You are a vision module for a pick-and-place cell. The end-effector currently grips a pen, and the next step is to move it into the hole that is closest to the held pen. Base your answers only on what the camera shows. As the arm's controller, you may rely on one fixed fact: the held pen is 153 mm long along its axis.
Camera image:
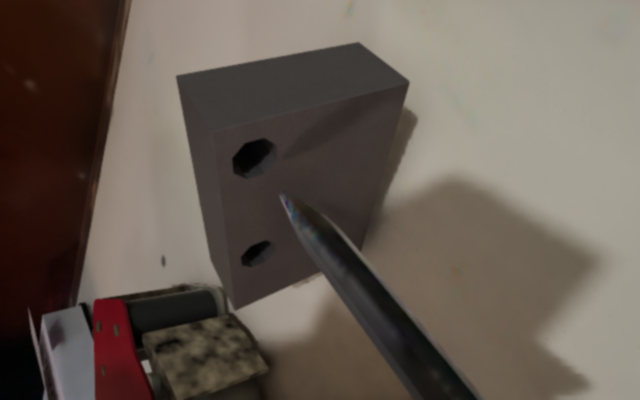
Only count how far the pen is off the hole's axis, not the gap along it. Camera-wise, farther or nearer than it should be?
Farther
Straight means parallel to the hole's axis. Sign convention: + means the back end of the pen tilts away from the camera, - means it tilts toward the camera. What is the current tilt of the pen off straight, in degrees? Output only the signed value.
-7
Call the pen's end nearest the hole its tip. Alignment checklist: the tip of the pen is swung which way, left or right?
left
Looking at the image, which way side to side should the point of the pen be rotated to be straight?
Right
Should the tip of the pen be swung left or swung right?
It should be swung right.
